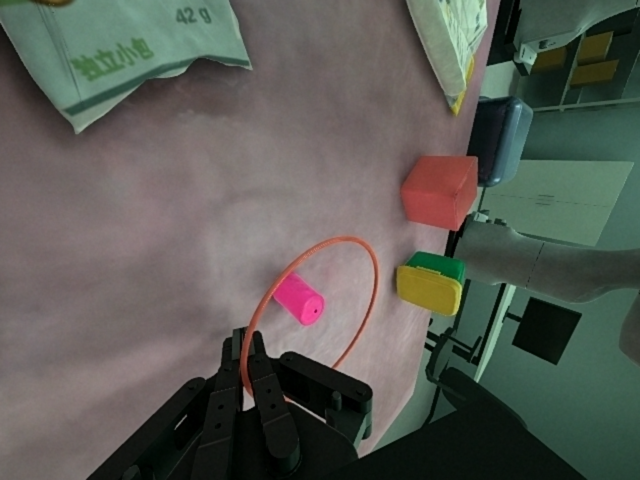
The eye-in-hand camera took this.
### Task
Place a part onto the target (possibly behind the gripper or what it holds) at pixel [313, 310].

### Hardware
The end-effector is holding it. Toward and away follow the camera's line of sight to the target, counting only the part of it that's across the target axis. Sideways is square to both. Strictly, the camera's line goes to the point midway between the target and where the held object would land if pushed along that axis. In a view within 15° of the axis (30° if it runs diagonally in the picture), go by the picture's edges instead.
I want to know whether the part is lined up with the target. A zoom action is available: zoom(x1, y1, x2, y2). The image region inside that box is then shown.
zoom(210, 160, 450, 400)
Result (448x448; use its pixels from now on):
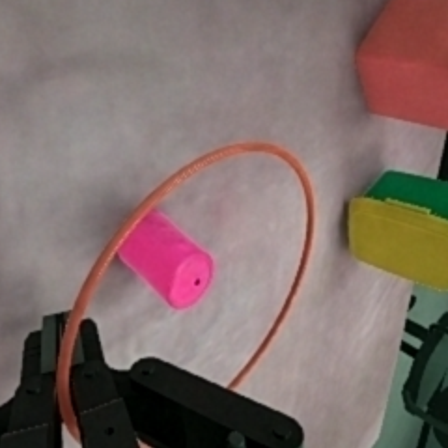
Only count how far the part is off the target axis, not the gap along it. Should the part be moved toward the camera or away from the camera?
toward the camera
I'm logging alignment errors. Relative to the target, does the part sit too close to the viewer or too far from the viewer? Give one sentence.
It sits too far from the viewer.
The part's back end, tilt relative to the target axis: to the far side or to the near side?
Far side
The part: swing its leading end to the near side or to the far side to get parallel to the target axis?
Far side
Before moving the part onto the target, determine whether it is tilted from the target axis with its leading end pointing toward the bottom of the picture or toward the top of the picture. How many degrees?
Up, 1°
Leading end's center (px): (212, 297)
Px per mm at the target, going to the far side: 1.4
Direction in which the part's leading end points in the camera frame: [-0.68, -0.31, 0.67]
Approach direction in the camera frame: [-0.67, -0.27, 0.70]
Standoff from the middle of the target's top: 7.9 mm
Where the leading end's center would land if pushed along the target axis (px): (200, 288)
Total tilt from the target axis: 3°
